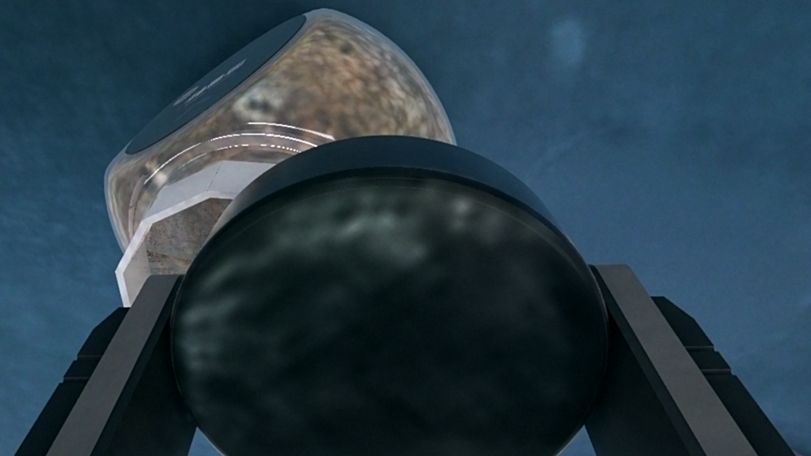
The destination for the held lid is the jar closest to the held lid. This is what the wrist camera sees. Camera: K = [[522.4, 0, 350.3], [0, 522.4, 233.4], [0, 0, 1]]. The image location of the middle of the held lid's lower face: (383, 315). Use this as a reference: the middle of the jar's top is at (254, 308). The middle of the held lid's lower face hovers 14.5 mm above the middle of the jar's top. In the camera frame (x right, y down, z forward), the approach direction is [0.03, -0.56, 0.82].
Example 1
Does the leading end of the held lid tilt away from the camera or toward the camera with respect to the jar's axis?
Away
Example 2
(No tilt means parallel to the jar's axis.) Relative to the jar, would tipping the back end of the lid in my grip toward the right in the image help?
Yes
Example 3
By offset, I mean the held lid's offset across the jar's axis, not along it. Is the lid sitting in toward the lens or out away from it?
in
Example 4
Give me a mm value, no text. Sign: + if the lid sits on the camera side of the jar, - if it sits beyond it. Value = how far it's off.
15.8
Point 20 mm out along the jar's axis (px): (233, 386)
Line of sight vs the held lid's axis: 36°
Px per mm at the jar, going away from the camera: 3.6
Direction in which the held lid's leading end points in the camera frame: [0.04, -0.46, 0.89]
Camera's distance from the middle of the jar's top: 11.1 cm
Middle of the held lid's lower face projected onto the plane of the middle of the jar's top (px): (382, 263)
